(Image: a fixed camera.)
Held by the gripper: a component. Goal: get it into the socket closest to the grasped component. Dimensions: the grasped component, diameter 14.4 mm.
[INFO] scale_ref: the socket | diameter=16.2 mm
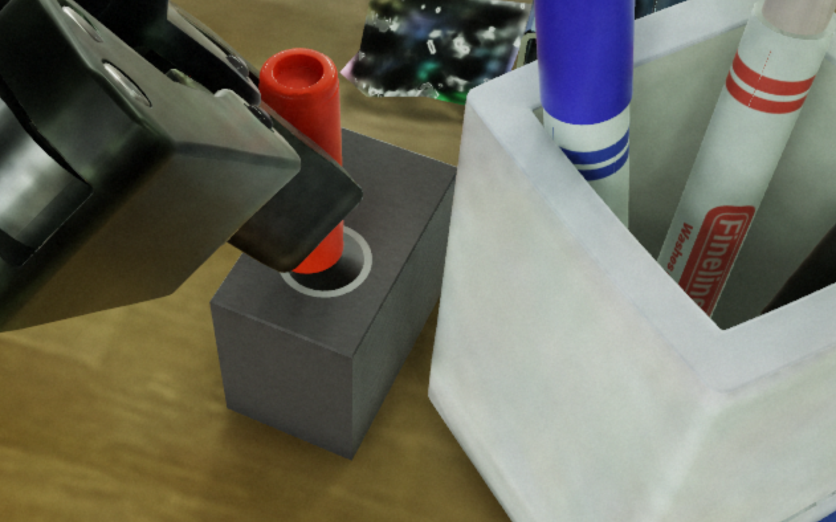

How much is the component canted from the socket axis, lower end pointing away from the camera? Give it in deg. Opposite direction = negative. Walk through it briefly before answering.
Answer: Lower end at (307, 246)
30 mm back along its center line: (301, 135)
If it were straight, that would be at (303, 142)
The difference has a component of 6.4 px further from the camera
At about 4.06 px/mm, that's 6.4 / 4.06 = 1.6 mm
Its top leans asin(1.6 / 30) = 3° that way, so its lower end points nearer to the camera
Answer: -3
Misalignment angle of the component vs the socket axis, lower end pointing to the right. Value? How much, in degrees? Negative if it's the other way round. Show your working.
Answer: Lower end at (307, 246)
30 mm back along its center line: (301, 135)
If it were straight, that would be at (303, 142)
The difference has a component of 1.1 px to the left
At about 5.56 px/mm, that's 1.1 / 5.56 = 0.2 mm
Its top leans asin(0.2 / 30) = 0° that way
Answer: 0
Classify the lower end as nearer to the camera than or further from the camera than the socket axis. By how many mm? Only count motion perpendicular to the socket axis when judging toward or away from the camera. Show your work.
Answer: Lower end at (307, 246), socket at (324, 259)
Gap along the axis ≈ 6.1 mm
Pushed straight in, it lands at (308, 265)
Its miss has a component of 5.9 px nearer to the camera
Scale that way ≈ 3.85 px/mm
Offset = 5.9 / 3.85 = 1.5 mm
Answer: 1.5 mm nearer
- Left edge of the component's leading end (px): (271, 248)
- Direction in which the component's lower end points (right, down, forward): [0.01, 0.61, 0.79]
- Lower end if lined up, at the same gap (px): (324, 240)
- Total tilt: 3°
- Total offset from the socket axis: 3.7 mm
